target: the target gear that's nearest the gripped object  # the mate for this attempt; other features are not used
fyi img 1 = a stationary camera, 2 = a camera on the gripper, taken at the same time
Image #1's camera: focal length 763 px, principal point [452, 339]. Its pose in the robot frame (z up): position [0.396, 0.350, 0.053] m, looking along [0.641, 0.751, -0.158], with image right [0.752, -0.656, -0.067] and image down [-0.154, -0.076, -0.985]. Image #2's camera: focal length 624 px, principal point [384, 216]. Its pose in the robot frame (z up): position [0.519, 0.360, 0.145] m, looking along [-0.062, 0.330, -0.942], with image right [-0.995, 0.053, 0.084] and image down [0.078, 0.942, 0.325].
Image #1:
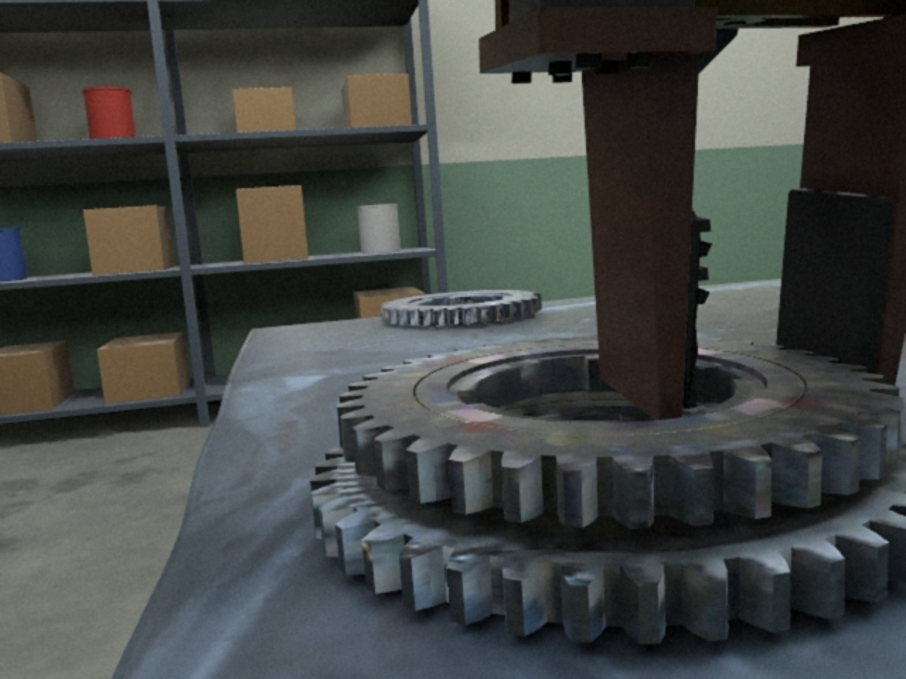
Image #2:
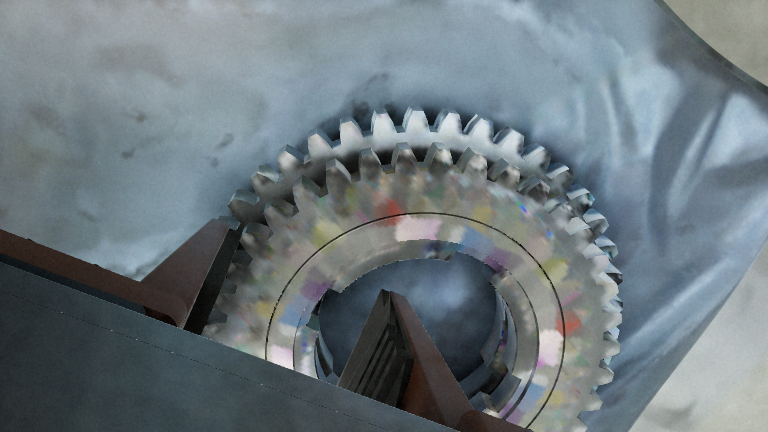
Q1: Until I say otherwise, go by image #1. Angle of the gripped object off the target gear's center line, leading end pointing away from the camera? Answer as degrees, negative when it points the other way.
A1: 1
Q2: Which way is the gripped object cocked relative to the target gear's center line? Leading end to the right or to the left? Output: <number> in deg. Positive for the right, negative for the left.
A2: -1
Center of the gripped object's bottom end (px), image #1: [601, 428]
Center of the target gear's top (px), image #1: [602, 443]
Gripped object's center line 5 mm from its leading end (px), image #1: [601, 402]
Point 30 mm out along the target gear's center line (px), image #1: [596, 282]
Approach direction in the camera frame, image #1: [0.07, 0.99, 0.16]
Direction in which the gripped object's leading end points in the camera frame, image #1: [0.06, 0.98, 0.17]
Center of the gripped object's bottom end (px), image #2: [412, 335]
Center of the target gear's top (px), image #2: [412, 328]
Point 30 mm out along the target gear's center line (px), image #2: [431, 402]
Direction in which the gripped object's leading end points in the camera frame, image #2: [-0.09, -0.31, 0.95]
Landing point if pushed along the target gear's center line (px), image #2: [411, 329]
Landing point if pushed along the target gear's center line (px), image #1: [602, 443]
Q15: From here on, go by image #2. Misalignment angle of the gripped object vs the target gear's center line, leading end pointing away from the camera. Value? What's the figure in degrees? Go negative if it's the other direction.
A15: 1
